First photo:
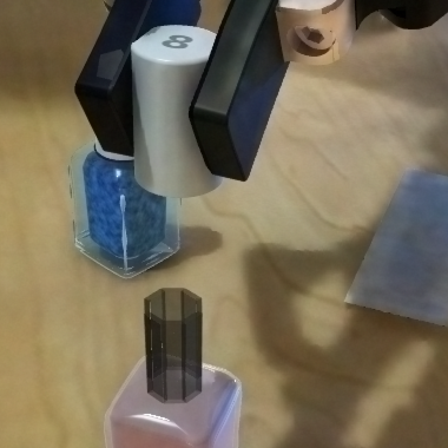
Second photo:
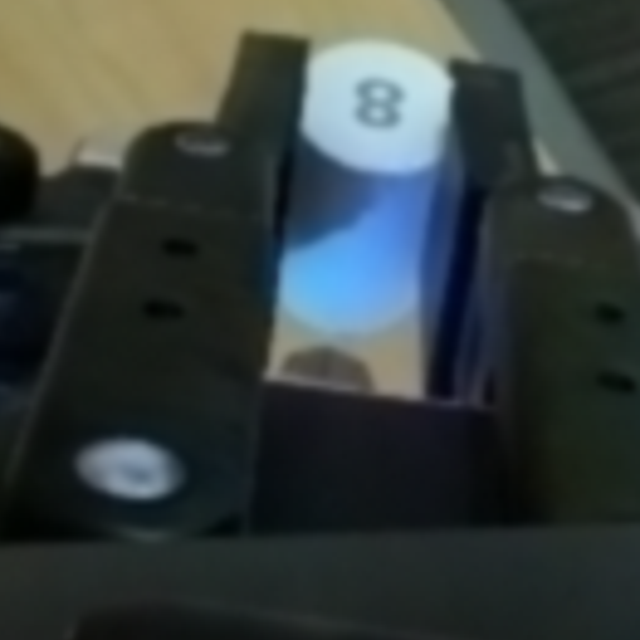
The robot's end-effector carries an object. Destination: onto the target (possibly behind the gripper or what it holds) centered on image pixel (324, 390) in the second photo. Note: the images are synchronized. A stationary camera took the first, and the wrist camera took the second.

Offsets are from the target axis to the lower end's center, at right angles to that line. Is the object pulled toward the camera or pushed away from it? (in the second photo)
pulled

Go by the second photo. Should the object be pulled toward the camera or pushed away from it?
pushed
